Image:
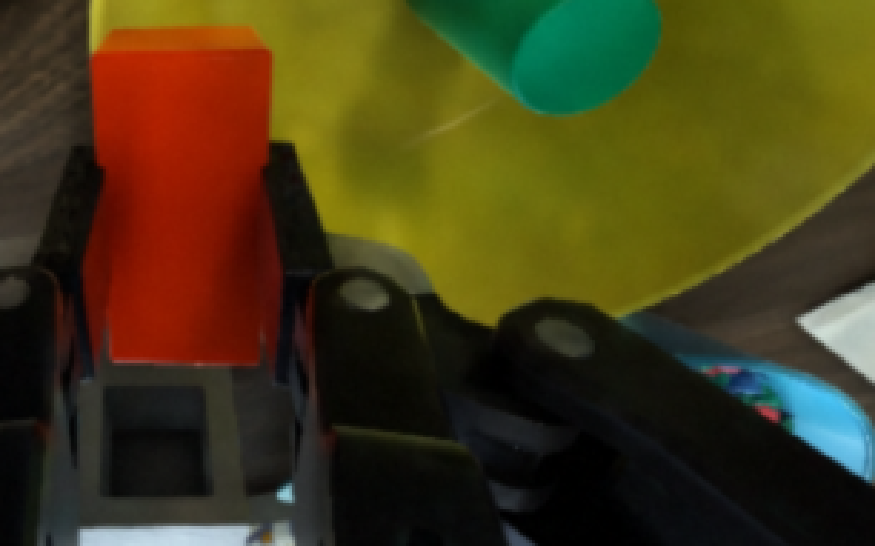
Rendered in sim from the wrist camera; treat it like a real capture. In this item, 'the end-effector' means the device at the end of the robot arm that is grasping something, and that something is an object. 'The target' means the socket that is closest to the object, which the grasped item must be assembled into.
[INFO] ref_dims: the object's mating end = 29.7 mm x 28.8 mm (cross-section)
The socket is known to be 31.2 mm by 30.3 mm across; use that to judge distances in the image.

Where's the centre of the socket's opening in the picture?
(154, 437)

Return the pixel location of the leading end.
(184, 321)

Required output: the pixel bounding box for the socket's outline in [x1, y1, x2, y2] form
[99, 383, 214, 498]

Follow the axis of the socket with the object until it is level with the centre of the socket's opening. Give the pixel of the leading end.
(181, 437)

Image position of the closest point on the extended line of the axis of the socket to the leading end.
(148, 321)

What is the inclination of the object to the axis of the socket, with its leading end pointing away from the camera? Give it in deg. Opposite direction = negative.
-23

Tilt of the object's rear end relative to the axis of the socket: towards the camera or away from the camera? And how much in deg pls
Away, 23 degrees

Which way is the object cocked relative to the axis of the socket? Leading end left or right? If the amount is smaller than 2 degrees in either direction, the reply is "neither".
neither

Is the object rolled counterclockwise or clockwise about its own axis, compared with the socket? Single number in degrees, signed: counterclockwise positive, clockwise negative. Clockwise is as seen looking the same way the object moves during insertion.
-4

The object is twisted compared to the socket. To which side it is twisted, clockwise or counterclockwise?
Clockwise

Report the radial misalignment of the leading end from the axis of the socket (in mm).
7.6 mm

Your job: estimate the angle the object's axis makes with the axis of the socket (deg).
23 degrees
